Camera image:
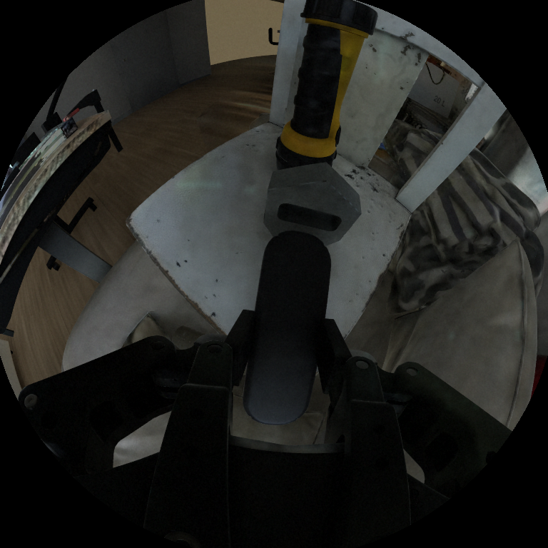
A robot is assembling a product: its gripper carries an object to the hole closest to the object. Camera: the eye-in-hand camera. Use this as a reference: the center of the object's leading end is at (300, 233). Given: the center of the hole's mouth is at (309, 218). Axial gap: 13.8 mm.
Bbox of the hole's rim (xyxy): [275, 201, 344, 232]
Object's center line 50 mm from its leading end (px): (288, 321)
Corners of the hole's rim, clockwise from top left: (279, 201), (344, 218), (333, 232), (275, 218)
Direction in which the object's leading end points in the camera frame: [0.15, -0.98, 0.15]
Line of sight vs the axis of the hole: 51°
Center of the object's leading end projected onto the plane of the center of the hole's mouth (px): (302, 215)
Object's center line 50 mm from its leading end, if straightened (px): (288, 320)
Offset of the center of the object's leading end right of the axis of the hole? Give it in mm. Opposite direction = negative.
-4.3
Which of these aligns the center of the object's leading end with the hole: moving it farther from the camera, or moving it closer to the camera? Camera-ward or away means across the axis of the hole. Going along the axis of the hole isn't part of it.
Farther
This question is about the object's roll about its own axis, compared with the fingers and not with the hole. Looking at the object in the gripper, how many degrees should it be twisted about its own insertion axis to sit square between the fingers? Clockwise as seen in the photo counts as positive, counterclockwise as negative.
-10°
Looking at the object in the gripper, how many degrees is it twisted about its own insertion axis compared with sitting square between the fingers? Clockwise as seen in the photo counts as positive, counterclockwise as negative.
10°
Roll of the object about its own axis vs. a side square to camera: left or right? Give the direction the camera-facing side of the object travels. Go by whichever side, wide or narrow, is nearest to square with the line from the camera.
Right
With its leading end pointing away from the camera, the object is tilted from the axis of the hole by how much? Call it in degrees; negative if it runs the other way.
-13
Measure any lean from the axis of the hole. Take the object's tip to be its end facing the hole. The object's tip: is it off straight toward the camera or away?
Toward, by 13°.
